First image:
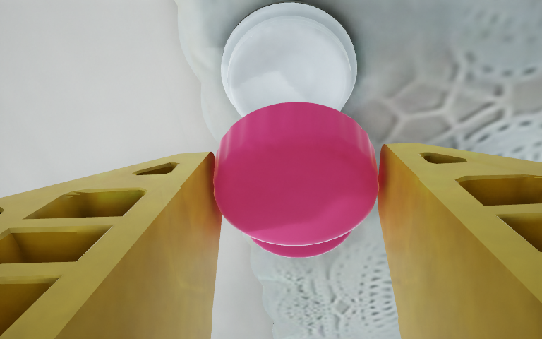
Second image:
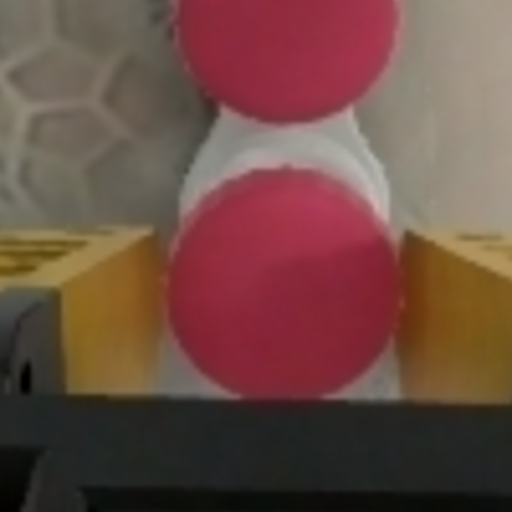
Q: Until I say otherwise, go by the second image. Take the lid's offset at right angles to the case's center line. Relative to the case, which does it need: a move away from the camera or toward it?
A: away
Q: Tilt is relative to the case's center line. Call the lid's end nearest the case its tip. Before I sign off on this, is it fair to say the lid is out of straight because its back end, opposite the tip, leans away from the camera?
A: No
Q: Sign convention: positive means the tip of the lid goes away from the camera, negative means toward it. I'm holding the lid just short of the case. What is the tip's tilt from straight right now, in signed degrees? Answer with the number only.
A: 8
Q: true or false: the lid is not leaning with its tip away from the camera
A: false
